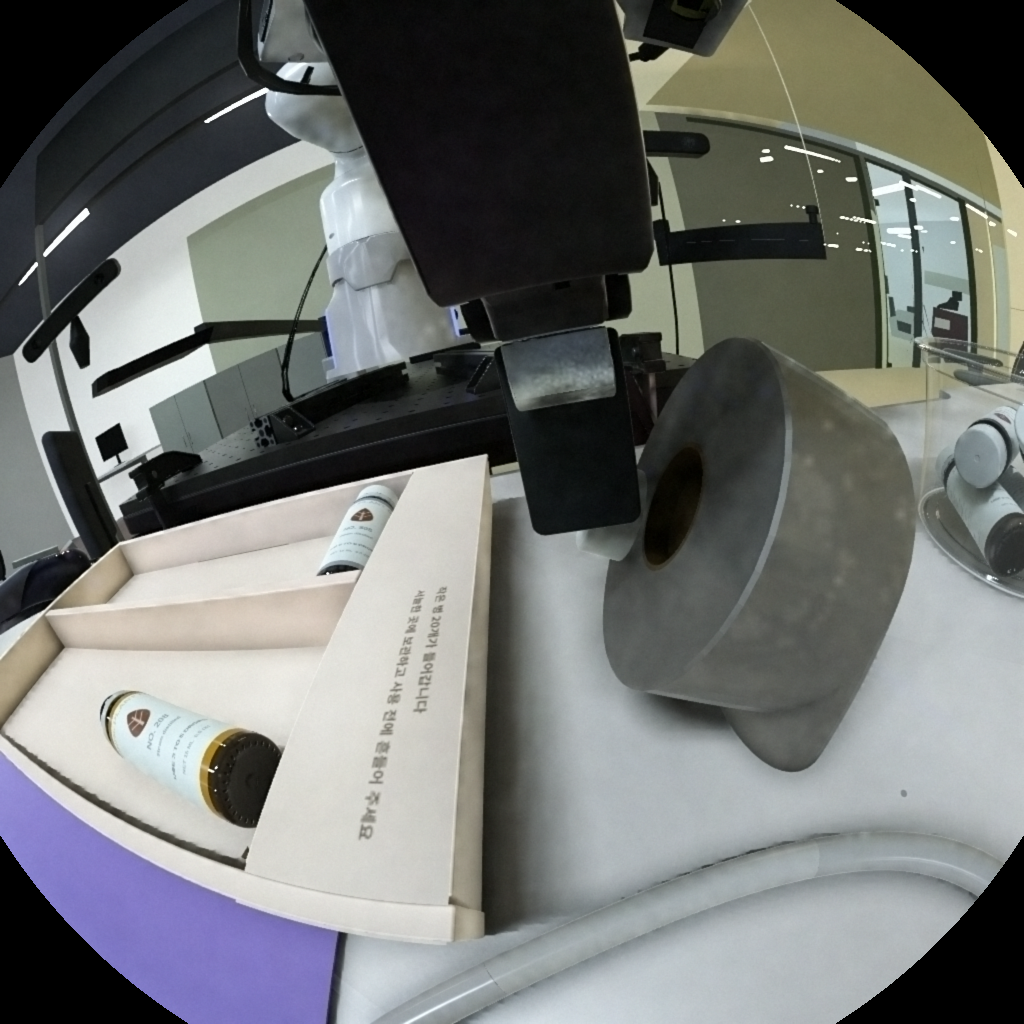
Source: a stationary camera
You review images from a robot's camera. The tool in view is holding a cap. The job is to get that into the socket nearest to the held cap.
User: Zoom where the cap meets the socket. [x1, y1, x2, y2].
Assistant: [530, 360, 770, 600]
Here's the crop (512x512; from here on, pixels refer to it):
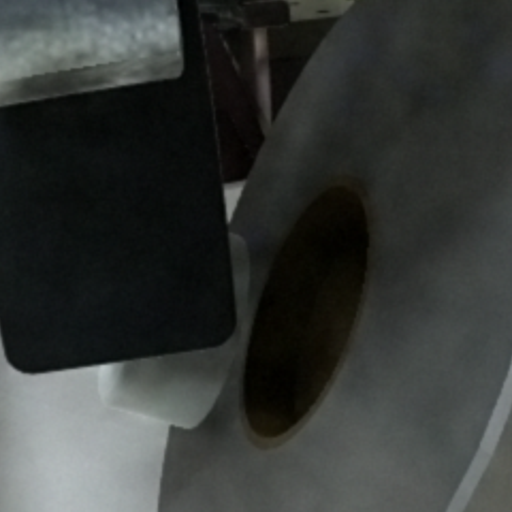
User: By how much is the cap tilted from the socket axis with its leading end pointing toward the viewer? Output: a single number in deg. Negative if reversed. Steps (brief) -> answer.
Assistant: If it were straight, the cap would be seen about 74° from end-on
It's seen about 75° from end-on
Its back end leans 75 - 74 = 1° away from the viewer, so its leading end points toward the viewer
So: 1
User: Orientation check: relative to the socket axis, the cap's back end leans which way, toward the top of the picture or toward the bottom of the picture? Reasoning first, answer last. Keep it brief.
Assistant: Leading end at [211, 331]
10 mm back along its center line: [125, 308]
If it were straight, that would be at [127, 303]
The difference has a component of 5.4 px toward the bottom of the picture
At about 9.28 px/mm, that's 5.4 / 9.28 = 0.6 mm
Its back end leans asin(0.6 / 10) = 3° that way, so its leading end points toward the top of the picture
So: Down
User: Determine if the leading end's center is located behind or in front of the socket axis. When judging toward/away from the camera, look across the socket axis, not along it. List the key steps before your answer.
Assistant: Leading end at [211, 331], socket at [300, 310]
Gap along the axis ≈ 3.0 mm
Pushed straight in, it lands at [236, 339]
Its miss has a component of 51.4 px away from the viewer
Scale that way ≈ 3.23 px/mm
Offset = 51.4 / 3.23 = 15.9 mm
So: Behind
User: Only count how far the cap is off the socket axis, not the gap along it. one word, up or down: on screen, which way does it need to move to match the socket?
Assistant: up
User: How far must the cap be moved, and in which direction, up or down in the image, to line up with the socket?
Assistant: 5.0 mm up
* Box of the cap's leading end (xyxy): [178, 235, 250, 428]
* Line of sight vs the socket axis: 69 degrees
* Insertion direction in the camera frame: [0.95, 0.30, 0.01]
